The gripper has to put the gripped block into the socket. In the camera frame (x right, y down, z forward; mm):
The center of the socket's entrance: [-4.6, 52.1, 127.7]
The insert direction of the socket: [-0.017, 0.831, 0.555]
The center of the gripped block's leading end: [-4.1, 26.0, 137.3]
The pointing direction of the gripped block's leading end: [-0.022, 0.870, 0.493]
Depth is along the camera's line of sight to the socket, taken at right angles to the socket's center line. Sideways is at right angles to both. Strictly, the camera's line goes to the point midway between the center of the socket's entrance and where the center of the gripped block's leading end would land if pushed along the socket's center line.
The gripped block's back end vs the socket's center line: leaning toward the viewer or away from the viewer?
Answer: Away
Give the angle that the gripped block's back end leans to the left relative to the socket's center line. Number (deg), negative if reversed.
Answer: 0
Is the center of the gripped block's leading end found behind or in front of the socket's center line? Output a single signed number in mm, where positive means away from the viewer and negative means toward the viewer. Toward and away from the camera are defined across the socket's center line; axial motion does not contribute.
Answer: 22.4
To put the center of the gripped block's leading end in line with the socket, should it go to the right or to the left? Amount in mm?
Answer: Left, 0.8 mm
